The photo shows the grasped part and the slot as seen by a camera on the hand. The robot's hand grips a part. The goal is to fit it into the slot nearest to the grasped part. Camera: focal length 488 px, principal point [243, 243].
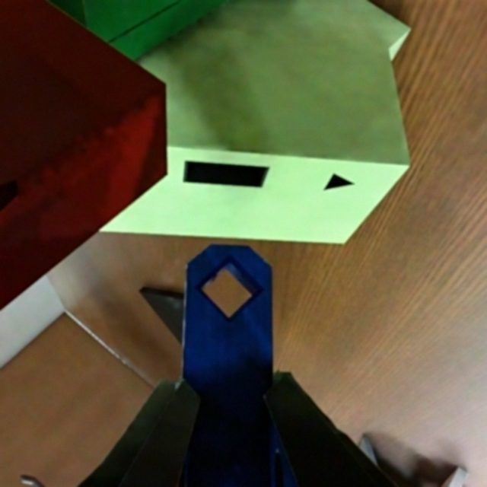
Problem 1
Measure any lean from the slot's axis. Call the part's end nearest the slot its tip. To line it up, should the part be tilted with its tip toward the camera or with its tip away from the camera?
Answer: Tilt it 8° with its tip away from the camera.
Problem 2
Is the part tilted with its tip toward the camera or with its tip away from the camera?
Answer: It's tilted 8° with its tip toward the camera.
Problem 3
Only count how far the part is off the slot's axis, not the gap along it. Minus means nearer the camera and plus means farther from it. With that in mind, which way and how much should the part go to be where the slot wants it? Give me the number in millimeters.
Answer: +3.3 mm
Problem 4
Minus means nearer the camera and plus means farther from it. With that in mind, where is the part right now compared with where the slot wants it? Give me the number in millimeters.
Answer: -3.3 mm
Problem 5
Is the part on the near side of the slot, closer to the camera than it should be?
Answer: Yes
